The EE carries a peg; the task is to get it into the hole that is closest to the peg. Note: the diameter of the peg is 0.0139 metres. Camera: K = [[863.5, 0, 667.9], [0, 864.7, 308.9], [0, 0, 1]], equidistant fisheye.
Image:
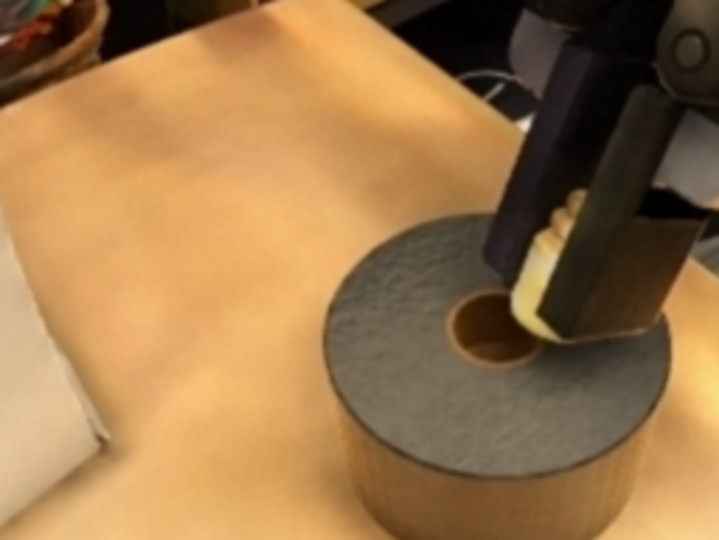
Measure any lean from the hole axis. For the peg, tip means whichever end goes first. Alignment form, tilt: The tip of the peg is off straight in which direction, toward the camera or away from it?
The tip is off straight by 18° toward the camera.
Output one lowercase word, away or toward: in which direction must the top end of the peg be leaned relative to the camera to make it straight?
toward
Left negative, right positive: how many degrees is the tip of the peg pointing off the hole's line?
-14°
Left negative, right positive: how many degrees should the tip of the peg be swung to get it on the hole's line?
14°
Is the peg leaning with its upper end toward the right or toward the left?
Its upper end is leaning toward the right.
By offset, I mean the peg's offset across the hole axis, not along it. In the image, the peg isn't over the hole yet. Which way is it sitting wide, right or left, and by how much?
Right, 8.0 mm
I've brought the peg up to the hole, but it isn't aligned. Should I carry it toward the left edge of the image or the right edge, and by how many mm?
The left edge, 8.0 mm
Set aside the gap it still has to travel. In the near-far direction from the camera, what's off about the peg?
It's too near the camera.
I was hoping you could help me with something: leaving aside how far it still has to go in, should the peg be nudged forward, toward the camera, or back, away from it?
back
